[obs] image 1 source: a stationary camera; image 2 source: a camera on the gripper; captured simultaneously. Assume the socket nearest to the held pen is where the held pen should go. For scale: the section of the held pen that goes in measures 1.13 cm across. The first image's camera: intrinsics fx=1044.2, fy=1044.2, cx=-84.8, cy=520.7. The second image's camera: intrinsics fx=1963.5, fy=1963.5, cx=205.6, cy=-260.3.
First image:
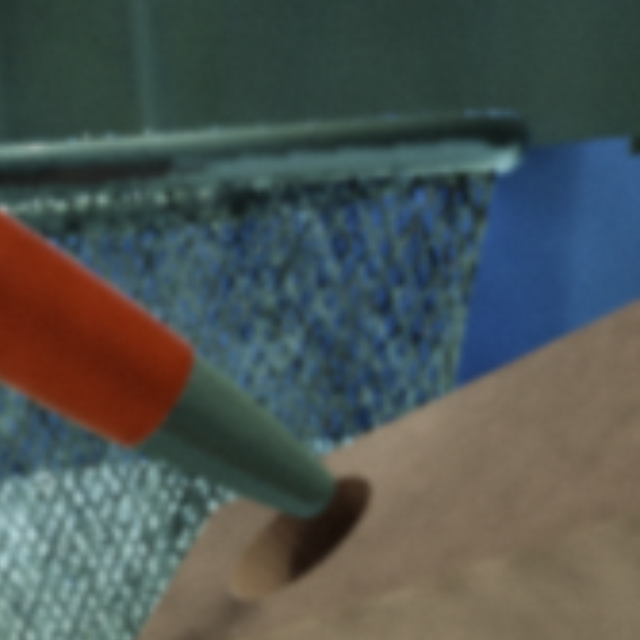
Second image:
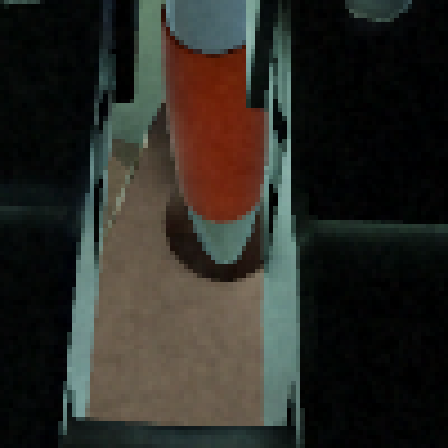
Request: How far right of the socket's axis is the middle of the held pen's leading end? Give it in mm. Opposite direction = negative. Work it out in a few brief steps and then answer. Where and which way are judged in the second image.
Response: Leading end at (225, 249), socket at (221, 223)
Gap along the axis ≈ 1.9 mm
Pushed straight in, it lands at (222, 253)
Its miss has a component of 0.3 px right
Scale that way ≈ 7.73 px/mm
Offset = 0.3 / 7.73 = 0.0 mm
Answer: 0.0
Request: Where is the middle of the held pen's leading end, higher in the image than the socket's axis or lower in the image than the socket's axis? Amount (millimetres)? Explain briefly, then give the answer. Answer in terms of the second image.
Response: Leading end at (225, 249), socket at (221, 223)
Gap along the axis ≈ 1.9 mm
Pushed straight in, it lands at (222, 253)
Its miss has a component of 30.1 px down in the image
Scale that way ≈ 7.76 px/mm
Offset = 30.1 / 7.76 = 3.9 mm
Answer: Lower, 3.9 mm
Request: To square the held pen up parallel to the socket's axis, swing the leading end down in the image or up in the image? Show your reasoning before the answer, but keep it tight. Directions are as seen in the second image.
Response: Leading end at (225, 249)
50 mm back along its center line: (215, 39)
If it were straight, that would be at (313, 110)
The difference has a component of 70.8 px up in the image
At about 8.95 px/mm, that's 70.8 / 8.95 = 7.9 mm
Its back end leans asin(7.9 / 50) = 9° that way, so its leading end points down in the image
Answer: Up
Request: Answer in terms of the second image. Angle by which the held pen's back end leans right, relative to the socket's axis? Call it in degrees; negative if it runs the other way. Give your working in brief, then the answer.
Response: Leading end at (225, 249)
50 mm back along its center line: (215, 39)
If it were straight, that would be at (313, 110)
The difference has a component of 94.3 px left
At about 9.31 px/mm, that's 94.3 / 9.31 = 10.1 mm
Its back end leans asin(10.1 / 50) = 12° that way, so its leading end points right
Answer: -12
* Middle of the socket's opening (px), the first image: (297, 537)
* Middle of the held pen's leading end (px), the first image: (319, 497)
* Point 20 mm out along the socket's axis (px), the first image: (140, 376)
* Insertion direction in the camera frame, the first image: [0.71, 0.69, 0.11]
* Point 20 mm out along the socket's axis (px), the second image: (252, 172)
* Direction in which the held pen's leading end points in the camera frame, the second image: [0.03, 0.65, 0.76]
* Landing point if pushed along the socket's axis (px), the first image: (334, 513)
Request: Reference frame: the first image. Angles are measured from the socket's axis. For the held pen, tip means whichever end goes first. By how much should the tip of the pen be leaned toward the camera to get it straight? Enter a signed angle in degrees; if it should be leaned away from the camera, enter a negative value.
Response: 8°
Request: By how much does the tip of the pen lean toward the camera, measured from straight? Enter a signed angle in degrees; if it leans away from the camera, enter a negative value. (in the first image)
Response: -8°
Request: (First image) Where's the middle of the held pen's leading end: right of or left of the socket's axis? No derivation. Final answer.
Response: Right
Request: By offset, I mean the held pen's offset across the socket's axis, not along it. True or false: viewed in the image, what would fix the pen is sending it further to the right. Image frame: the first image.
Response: False
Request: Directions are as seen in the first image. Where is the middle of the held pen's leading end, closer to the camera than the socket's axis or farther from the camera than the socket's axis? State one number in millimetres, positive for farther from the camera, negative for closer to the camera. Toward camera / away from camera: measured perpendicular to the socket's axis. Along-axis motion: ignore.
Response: -1.3
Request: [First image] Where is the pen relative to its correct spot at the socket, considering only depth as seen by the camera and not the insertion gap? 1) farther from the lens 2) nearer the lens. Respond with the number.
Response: 2
